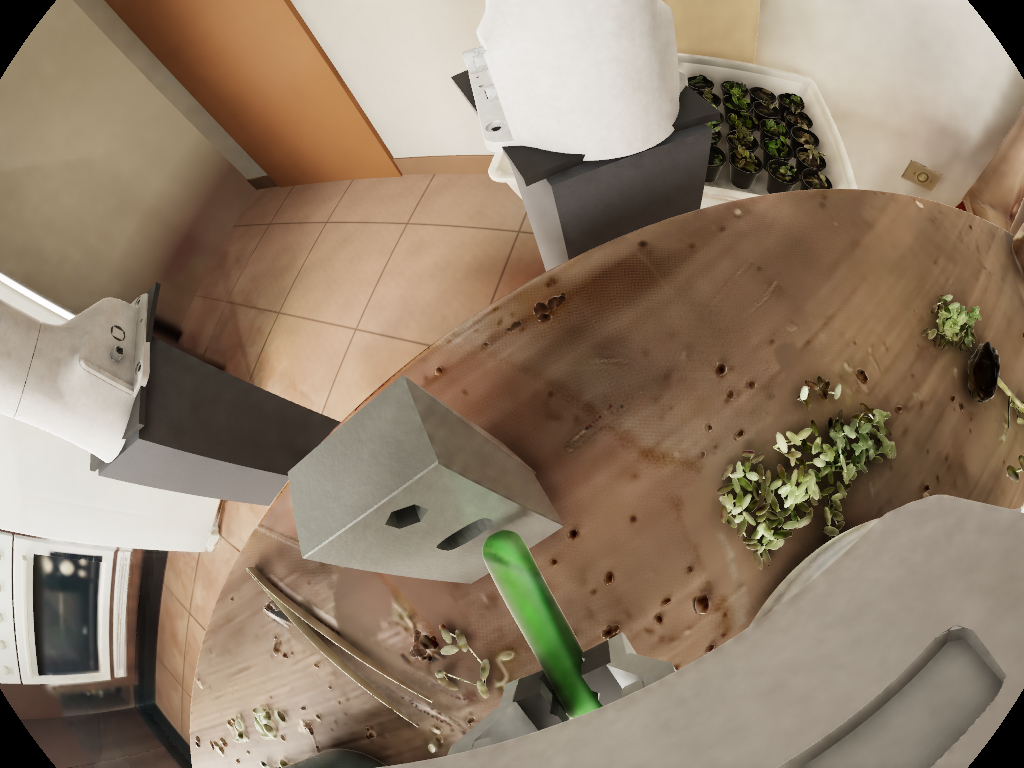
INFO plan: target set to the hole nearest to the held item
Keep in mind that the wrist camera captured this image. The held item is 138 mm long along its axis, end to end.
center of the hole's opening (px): [465, 535]
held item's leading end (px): [495, 533]
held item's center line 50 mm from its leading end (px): [562, 663]
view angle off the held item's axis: 78 deg
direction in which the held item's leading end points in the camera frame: [-0.43, -0.76, 0.49]
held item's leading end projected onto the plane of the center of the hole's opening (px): [491, 525]

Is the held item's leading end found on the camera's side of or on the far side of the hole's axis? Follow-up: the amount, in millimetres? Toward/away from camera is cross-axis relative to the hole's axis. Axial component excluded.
far side, 2.3 mm

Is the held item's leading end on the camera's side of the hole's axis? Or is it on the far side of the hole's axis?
far side

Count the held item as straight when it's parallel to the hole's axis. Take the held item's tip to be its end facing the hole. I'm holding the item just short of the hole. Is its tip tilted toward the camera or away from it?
Toward the camera.

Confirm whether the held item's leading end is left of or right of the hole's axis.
right

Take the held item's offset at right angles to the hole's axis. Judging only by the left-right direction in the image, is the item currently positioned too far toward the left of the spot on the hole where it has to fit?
No
